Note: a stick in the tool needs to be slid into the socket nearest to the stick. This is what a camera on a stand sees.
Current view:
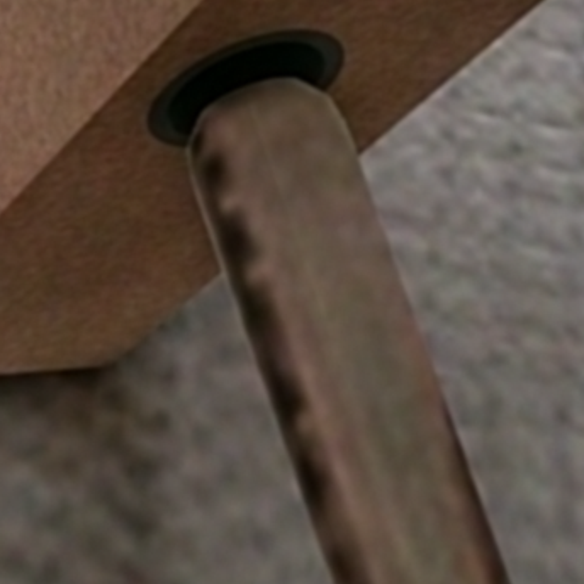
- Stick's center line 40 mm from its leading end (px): [379, 468]
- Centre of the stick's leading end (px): [251, 102]
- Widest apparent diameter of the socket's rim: 169 px
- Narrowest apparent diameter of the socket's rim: 74 px
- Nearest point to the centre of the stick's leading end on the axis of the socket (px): [250, 100]
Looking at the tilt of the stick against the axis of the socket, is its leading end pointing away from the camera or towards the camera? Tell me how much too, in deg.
Towards, 8 degrees
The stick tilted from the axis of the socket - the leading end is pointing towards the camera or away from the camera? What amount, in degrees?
Towards, 8 degrees
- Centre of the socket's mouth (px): [246, 91]
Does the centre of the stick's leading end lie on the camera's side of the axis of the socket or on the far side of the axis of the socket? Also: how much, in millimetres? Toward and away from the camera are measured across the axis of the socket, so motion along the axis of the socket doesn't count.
Far side, 0.4 mm
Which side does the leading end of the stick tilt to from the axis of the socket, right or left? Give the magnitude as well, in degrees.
Right, 3 degrees
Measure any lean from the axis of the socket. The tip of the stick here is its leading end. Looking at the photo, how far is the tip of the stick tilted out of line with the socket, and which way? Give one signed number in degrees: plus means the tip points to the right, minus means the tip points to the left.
3°
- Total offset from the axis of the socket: 0.4 mm
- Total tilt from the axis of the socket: 8 degrees
